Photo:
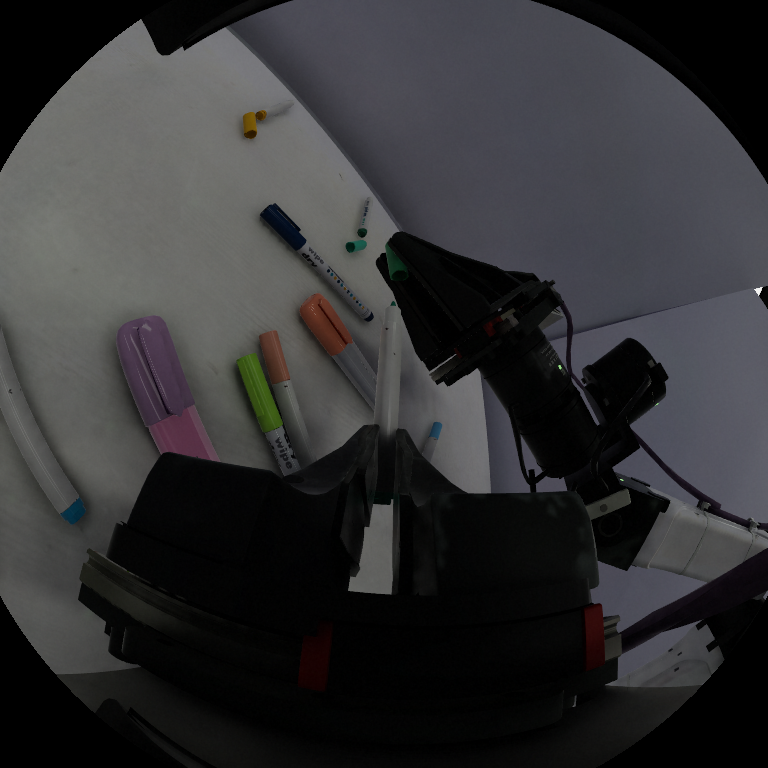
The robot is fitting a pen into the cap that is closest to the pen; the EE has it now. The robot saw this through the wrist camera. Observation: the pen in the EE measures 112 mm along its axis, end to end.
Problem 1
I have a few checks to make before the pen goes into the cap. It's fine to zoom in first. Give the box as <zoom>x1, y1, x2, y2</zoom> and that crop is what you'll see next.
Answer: <zoom>330, 230, 470, 370</zoom>
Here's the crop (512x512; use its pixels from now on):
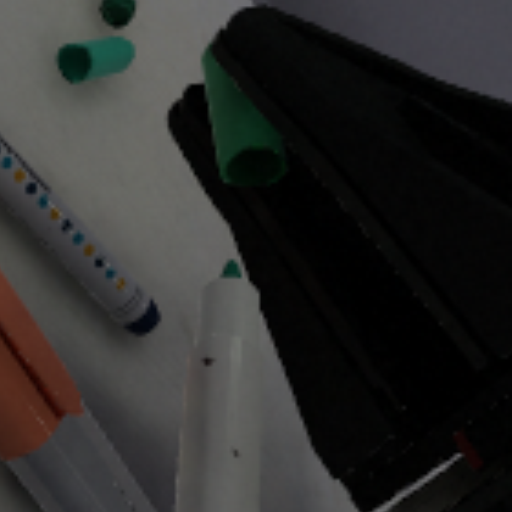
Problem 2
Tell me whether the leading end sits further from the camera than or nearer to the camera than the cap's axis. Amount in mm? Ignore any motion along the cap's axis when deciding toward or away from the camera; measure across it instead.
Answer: 4.2 mm nearer
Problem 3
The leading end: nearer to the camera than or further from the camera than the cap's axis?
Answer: Nearer
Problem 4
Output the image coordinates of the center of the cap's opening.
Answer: [254, 167]
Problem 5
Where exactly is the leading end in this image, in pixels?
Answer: [232, 261]
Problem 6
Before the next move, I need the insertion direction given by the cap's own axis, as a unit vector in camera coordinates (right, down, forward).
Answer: [-0.11, -0.92, 0.37]
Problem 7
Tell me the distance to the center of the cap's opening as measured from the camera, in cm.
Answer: 19.7 cm
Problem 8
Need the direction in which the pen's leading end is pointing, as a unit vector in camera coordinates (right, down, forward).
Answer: [0.06, -0.93, 0.37]
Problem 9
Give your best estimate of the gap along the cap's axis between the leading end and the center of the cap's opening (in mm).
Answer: 22.9
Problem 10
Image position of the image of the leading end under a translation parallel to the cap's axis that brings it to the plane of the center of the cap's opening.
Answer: [215, 157]
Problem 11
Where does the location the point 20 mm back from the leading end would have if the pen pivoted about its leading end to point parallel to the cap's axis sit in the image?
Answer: [248, 365]
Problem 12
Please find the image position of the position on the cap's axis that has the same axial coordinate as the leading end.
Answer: [273, 269]
